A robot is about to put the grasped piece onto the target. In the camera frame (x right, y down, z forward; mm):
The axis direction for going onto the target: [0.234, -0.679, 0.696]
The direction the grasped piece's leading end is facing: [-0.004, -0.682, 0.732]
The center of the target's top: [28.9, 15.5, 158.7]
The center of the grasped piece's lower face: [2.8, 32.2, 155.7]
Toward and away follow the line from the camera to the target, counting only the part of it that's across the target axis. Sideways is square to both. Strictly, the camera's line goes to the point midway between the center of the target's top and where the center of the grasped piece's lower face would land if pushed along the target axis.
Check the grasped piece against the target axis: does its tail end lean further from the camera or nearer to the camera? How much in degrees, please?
nearer, 2°

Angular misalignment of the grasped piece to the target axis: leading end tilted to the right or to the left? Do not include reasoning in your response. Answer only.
left

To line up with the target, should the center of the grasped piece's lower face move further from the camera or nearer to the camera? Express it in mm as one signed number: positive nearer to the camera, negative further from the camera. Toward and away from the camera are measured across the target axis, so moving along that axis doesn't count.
11

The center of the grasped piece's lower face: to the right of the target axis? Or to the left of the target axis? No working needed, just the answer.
left
